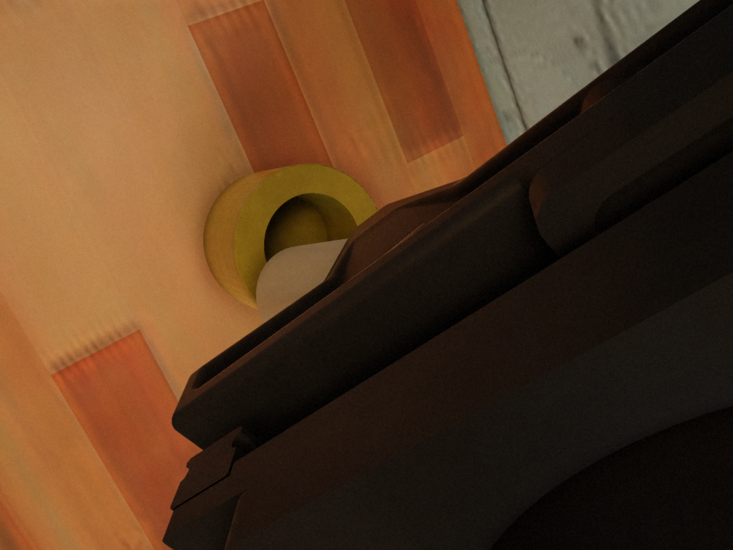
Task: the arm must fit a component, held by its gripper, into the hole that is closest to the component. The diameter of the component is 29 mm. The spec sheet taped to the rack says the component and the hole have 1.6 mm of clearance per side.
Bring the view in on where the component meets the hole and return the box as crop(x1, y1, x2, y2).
crop(80, 160, 460, 540)
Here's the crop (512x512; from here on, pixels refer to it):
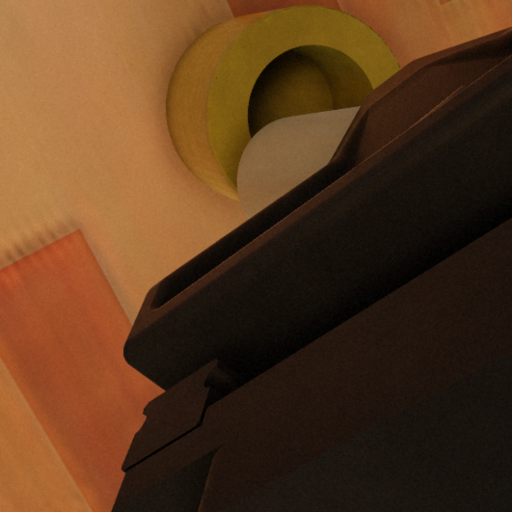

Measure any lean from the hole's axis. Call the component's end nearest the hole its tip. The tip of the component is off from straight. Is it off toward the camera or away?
toward

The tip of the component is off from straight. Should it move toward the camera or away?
away

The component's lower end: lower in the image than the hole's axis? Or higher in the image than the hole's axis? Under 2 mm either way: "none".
Lower

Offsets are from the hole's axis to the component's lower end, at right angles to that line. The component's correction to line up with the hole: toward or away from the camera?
Away

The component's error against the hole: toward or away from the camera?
Toward

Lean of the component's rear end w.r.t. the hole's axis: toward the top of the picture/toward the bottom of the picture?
Up

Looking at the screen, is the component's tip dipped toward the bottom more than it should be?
Yes
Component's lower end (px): [297, 180]
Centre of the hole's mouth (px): [314, 114]
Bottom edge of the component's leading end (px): [287, 244]
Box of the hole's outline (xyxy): [247, 44, 377, 183]
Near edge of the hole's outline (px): [249, 100]
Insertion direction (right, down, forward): [-0.45, -0.08, 0.89]
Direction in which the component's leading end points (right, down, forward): [-0.50, 0.02, 0.86]
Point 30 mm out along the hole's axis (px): [370, 121]
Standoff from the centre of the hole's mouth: 4.3 mm
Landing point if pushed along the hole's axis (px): [290, 178]
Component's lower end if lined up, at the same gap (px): [321, 115]
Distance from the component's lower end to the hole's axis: 15.8 mm
